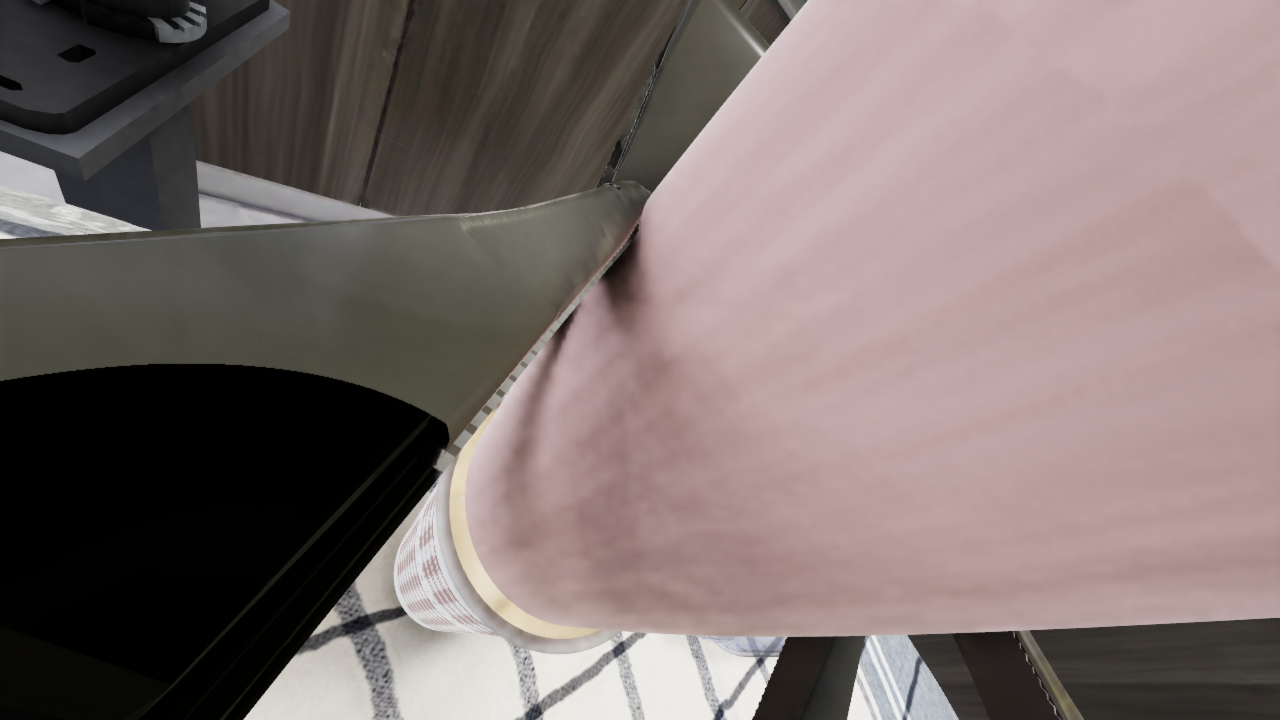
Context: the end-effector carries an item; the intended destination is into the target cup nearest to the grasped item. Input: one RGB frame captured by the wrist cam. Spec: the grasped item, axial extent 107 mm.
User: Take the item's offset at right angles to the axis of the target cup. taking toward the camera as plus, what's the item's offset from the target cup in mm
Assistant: +5.1 mm
